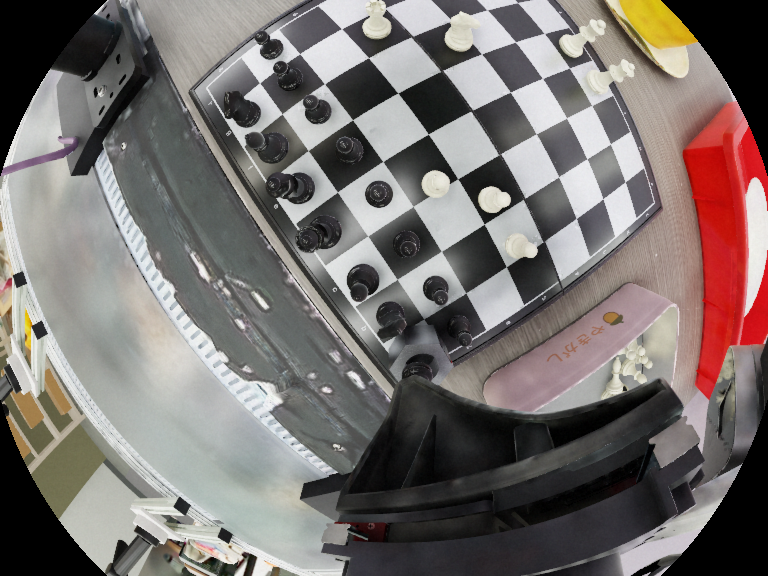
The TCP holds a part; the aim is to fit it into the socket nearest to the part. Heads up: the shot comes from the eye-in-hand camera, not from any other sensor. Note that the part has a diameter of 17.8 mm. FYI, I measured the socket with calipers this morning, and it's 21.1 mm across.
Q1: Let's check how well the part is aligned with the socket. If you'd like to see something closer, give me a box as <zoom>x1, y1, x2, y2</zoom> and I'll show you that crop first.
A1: <zoom>360, 330, 460, 430</zoom>
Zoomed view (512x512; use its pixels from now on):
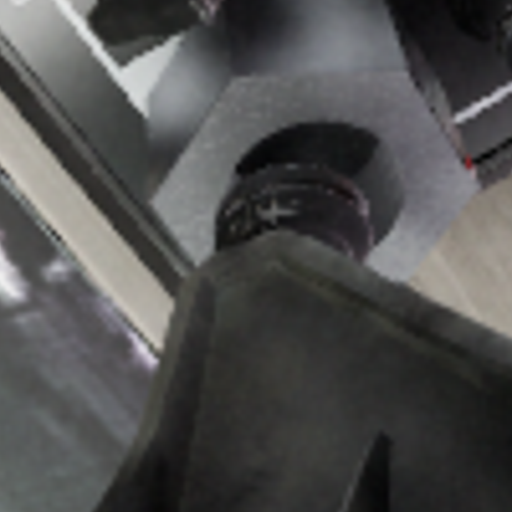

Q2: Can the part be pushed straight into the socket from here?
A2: Not yet. Swing the part's tail end 3° right and 12° toward the camera, pivoting on its leading end. Shift the part 3.3 mm right. Then slide it straight in.
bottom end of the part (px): [289, 215]
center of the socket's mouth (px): [316, 198]
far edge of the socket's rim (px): [328, 268]
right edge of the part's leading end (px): [366, 203]
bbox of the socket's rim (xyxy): [225, 120, 405, 270]
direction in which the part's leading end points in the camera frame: [0.02, -0.49, 0.87]
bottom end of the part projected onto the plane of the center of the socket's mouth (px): [287, 197]
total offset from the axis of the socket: 3.4 mm
